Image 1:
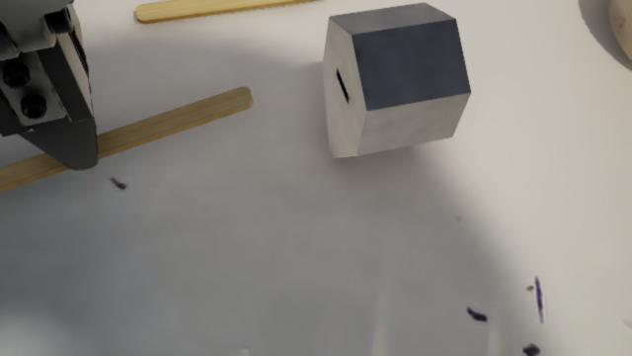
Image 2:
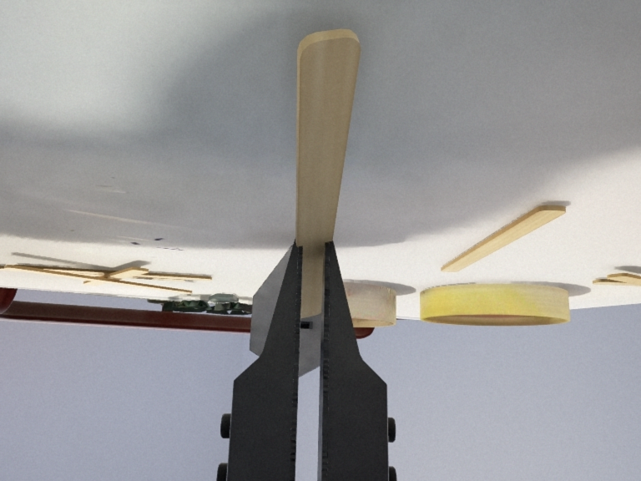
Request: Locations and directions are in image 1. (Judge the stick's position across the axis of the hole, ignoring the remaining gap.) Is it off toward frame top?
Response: Yes

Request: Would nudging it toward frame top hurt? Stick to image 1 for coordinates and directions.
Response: Yes

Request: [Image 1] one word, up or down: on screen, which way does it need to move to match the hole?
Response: down

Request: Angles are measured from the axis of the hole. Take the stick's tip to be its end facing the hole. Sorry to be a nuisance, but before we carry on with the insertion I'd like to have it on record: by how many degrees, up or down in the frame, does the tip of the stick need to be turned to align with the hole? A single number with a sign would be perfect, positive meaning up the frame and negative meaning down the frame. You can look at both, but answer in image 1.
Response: -9°

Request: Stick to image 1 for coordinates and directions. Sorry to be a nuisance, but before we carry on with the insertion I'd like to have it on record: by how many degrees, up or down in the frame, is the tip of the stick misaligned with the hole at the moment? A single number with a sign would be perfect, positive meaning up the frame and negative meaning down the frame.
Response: +9°

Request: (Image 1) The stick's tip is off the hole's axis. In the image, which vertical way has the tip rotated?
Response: Up

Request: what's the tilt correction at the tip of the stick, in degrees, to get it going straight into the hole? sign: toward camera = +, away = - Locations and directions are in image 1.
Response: -11°

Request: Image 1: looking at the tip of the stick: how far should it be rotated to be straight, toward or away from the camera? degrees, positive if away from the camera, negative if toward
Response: +11°

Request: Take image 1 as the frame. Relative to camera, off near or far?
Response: Far
